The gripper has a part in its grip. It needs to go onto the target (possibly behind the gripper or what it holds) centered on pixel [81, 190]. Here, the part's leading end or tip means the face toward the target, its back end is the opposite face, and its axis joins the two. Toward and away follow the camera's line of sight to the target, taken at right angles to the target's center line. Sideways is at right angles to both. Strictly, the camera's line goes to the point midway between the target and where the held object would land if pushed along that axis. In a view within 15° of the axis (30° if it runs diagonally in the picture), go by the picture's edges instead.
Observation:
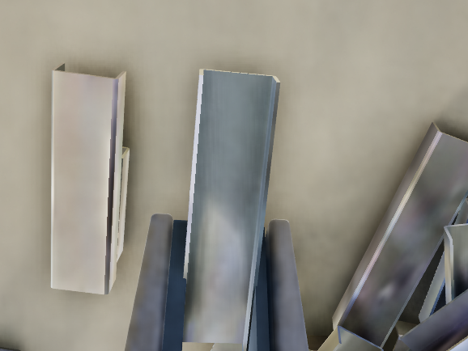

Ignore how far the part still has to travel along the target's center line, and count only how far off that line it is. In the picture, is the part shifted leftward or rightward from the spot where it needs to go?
It's shifted rightward.

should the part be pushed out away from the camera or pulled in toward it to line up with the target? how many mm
pushed out away from the camera, 16.7 mm

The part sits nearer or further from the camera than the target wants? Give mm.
Nearer, 16.7 mm.

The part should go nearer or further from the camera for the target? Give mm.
Further, 16.7 mm.

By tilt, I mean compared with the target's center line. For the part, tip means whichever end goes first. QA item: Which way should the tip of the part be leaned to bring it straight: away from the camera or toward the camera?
The tip should be leaned 8° toward the camera.

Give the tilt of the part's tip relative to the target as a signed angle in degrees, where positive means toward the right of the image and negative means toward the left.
-5°
